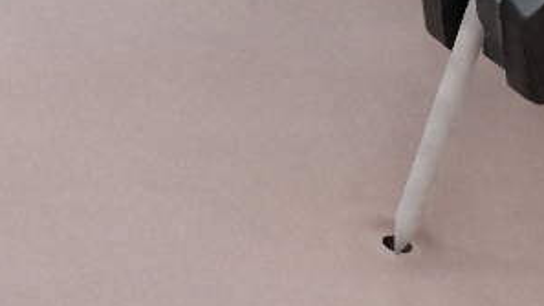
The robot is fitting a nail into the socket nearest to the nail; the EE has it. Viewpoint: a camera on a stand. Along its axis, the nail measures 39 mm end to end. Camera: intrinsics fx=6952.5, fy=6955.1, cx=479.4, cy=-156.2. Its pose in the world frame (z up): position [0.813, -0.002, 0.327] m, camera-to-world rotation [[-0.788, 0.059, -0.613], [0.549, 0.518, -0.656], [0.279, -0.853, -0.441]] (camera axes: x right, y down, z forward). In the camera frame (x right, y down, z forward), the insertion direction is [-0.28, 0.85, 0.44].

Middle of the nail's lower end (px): [396, 254]
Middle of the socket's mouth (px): [397, 244]
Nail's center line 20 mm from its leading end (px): [471, 36]
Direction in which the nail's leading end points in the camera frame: [-0.29, 0.85, 0.45]
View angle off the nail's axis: 59.8°

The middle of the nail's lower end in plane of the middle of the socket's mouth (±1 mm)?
Yes
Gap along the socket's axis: 0 mm
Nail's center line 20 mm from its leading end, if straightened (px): [469, 34]
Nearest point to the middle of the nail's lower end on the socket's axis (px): [398, 239]
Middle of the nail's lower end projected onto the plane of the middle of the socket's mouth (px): [395, 259]

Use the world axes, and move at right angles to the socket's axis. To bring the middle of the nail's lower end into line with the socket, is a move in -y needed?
Yes

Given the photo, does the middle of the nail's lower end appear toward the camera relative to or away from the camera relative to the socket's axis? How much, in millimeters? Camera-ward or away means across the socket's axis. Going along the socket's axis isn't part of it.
Toward, 2 mm

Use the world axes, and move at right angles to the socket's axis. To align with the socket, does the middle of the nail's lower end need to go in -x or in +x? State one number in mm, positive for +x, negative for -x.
-1

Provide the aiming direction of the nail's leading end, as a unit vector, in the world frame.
[0.00, -0.01, -1.00]

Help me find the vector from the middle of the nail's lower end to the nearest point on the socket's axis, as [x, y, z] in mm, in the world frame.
[-1.4, -1.8, 0.0]

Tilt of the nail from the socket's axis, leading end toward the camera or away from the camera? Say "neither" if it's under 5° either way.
neither

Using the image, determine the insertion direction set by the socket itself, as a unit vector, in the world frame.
[0.00, 0.00, -1.00]
